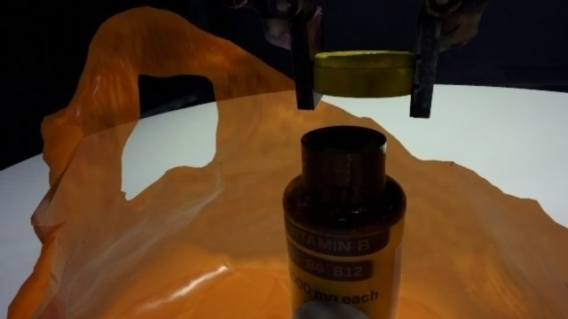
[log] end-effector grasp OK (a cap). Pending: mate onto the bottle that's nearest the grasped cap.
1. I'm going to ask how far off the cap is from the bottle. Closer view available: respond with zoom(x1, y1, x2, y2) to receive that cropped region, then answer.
zoom(260, 0, 480, 220)
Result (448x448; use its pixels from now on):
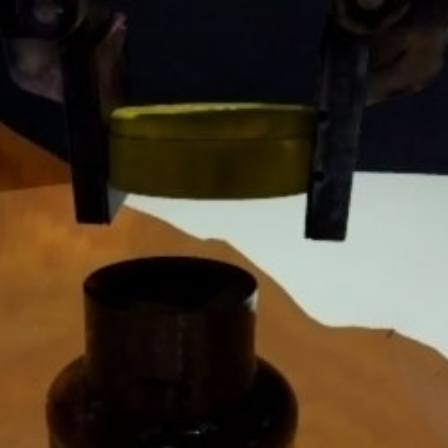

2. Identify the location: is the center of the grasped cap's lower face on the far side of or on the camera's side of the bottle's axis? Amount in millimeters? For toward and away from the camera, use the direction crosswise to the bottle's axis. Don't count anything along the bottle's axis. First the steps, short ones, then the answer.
Bottom at (210, 184), bottle at (169, 282)
Gap along the axis ≈ 14.9 mm
Pushed straight on, it lands at (208, 256)
Its miss has a component of 26.1 px away from the camera
Scale that way ≈ 1.63 px/mm
Offset = 26.1 / 1.63 = 16.0 mm
Answer: 16.0 mm to the far side

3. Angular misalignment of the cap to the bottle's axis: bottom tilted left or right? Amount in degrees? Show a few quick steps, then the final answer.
Bottom at (210, 184)
10 mm back along its center line: (212, 132)
If it were straight, that would be at (211, 133)
The difference has a component of 1.2 px right
At about 5.26 px/mm, that's 1.2 / 5.26 = 0.2 mm
Its back end leans asin(0.2 / 10) = 1° that way, so its bottom points left
Answer: 1 deg left

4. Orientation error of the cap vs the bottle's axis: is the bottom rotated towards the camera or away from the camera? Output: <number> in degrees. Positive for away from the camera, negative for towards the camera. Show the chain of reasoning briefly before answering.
Bottom at (210, 184)
10 mm back along its center line: (212, 132)
If it were straight, that would be at (211, 133)
The difference has a component of 0.7 px away from the camera
At about 0.84 px/mm, that's 0.7 / 0.84 = 0.8 mm
Its back end leans asin(0.8 / 10) = 5° that way, so its bottom points towards the camera
Answer: -5

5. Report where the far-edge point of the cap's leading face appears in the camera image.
(208, 172)

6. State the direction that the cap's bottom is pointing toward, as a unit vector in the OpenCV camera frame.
[0.02, 0.95, 0.31]
